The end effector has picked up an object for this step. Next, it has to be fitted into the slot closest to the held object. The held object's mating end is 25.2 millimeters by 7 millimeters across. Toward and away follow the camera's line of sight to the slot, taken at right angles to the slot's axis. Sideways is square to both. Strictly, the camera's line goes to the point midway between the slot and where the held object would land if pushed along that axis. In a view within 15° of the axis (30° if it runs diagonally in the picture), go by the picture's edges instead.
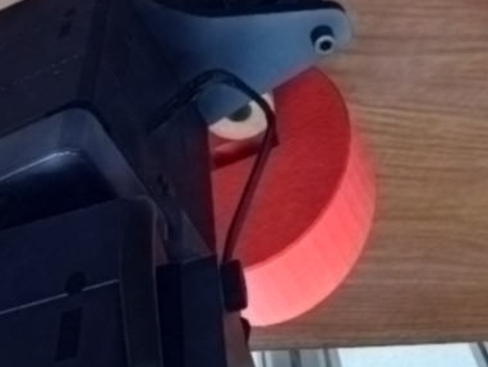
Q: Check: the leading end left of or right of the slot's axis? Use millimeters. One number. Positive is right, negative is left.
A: 6.2
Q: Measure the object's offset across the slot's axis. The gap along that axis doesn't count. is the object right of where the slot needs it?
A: yes
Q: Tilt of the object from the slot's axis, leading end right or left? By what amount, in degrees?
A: Right, 1 deg
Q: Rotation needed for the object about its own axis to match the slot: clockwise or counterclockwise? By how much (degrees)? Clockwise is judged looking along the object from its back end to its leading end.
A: 0 deg
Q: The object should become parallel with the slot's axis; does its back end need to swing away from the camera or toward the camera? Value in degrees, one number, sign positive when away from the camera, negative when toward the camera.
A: -1
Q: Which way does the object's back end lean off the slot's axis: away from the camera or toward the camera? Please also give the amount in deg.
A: Away, 1 deg
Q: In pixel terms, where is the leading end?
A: (252, 128)
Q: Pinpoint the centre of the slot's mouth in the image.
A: (243, 147)
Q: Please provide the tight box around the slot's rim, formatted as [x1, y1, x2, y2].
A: [208, 123, 279, 172]
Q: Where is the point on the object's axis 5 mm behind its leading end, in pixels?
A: (246, 118)
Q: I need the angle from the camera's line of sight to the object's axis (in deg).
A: 45 deg
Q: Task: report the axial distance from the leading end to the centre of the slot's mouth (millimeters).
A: 4.7 mm
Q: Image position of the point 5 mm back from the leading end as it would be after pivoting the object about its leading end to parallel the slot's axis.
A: (247, 118)
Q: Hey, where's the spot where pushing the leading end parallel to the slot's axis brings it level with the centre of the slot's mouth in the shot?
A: (257, 137)
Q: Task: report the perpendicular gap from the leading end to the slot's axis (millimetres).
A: 6.2 mm
